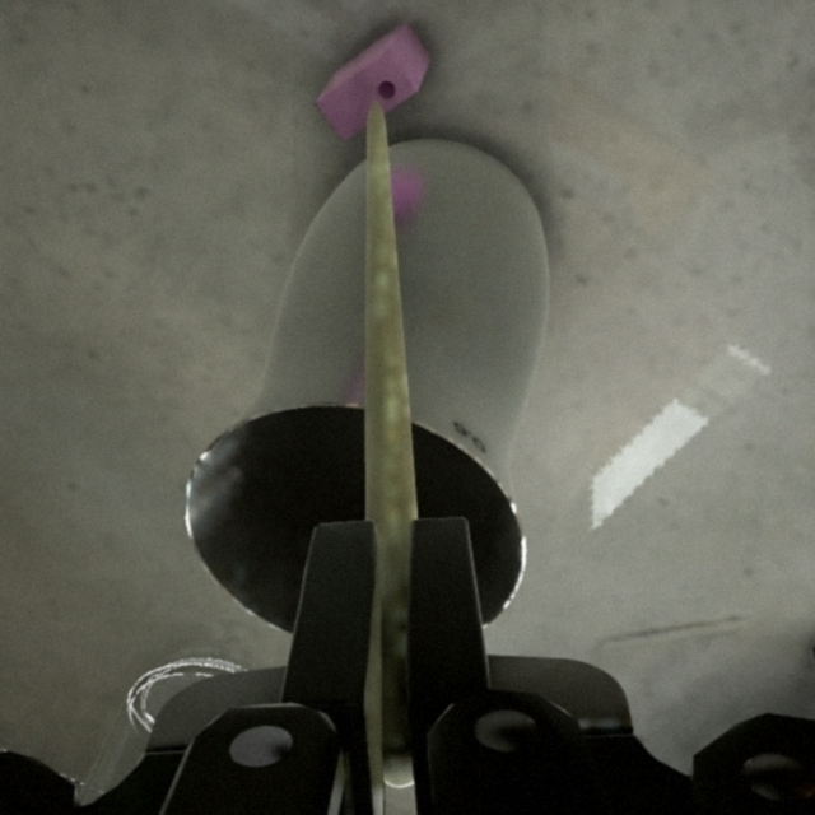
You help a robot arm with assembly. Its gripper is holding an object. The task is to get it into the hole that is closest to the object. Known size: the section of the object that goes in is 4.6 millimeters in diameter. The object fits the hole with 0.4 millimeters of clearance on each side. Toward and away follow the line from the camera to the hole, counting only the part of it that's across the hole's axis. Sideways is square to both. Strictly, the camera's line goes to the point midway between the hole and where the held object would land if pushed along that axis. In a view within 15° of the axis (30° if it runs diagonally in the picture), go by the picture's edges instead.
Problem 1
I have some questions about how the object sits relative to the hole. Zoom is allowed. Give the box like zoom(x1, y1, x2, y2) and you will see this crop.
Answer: zoom(320, 50, 450, 180)
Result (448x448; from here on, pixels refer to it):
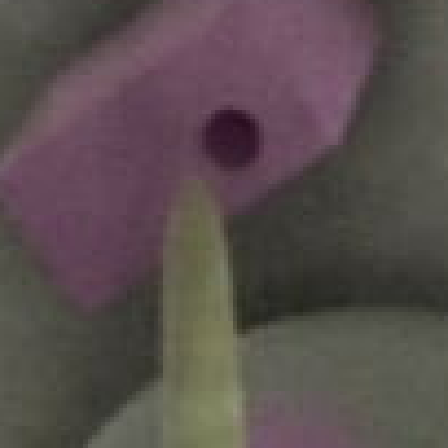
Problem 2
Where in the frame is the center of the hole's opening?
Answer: (231, 139)
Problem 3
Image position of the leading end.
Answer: (193, 189)
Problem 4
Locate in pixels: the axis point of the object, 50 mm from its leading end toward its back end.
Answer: (201, 397)
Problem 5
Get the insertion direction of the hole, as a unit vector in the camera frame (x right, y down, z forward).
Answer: [0.15, -0.59, 0.79]
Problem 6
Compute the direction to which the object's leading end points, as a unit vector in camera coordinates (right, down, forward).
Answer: [-0.04, -0.57, 0.82]
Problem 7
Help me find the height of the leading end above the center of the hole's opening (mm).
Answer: 6.1 mm
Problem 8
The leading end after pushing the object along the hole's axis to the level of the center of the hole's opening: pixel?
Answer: (205, 166)
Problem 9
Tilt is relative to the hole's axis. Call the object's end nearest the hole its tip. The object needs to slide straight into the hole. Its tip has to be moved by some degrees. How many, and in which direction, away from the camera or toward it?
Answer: 6 degrees, toward the camera.
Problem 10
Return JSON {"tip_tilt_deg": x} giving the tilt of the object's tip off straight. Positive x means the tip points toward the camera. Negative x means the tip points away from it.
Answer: {"tip_tilt_deg": -6}
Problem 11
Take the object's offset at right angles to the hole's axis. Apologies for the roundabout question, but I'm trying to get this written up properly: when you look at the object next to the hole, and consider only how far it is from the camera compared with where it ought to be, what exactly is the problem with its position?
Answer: It's too far from the camera
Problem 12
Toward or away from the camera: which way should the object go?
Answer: Toward the camera
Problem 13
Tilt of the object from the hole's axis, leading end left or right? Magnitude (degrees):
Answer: left, 9°
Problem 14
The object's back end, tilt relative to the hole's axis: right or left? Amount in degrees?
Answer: right, 9°
